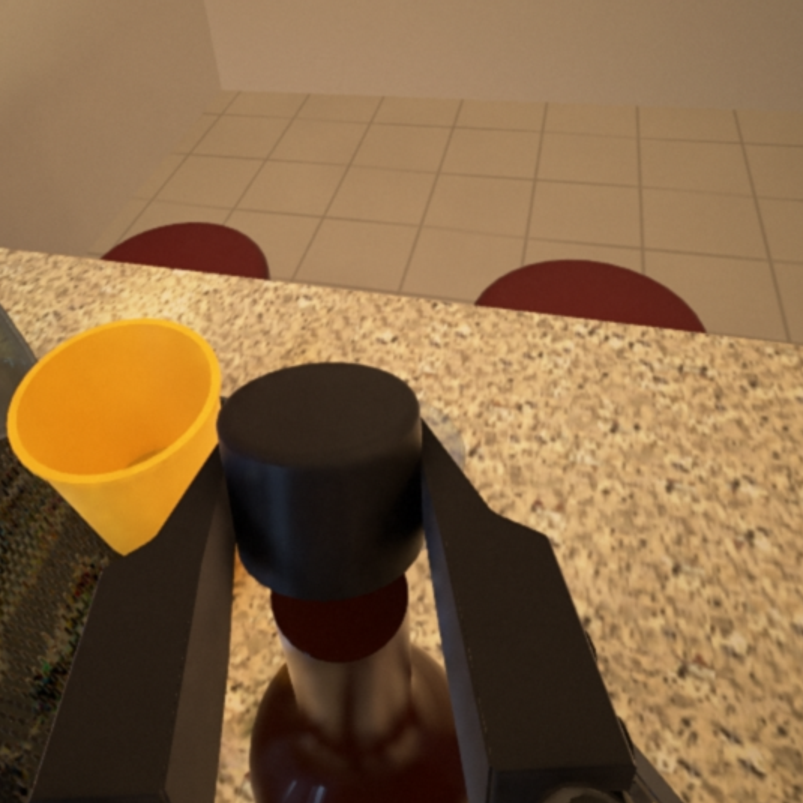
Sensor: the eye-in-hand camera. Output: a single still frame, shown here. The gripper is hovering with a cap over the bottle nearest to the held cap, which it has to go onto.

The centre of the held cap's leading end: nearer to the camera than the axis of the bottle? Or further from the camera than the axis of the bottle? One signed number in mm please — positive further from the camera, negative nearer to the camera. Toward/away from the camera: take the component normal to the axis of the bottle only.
-4

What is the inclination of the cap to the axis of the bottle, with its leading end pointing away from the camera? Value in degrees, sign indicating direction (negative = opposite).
-21

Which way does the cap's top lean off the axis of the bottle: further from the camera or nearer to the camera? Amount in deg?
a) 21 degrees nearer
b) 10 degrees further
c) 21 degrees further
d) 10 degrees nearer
c

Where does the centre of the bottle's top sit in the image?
[338, 588]

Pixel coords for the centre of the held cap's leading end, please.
[329, 530]

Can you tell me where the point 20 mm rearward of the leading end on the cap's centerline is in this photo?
[318, 425]

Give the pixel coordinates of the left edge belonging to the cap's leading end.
[236, 542]

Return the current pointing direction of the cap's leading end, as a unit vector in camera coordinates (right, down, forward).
[0.10, 0.92, 0.39]

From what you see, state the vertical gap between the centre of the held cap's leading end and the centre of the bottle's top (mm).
30 mm

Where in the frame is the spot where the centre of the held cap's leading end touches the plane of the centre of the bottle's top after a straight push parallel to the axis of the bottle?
[342, 608]

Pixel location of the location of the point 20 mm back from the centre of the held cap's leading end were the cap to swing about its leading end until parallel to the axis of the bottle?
[318, 460]

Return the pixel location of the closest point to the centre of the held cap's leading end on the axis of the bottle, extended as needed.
[325, 508]
